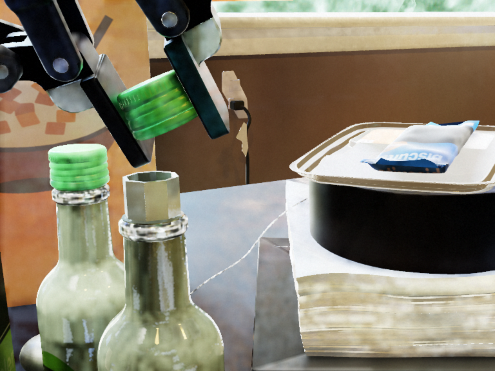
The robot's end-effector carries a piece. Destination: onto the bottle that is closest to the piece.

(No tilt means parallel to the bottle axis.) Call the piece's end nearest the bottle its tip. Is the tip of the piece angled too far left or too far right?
Too far right
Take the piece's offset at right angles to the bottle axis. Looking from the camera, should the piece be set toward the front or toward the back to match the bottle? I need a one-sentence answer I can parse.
It should be set toward the back.
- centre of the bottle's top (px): (150, 176)
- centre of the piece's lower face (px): (170, 126)
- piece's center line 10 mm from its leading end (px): (158, 100)
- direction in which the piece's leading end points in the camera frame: [0.39, 0.89, 0.23]
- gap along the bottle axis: 18.5 mm
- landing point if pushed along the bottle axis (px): (173, 178)
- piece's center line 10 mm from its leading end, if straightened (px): (168, 97)
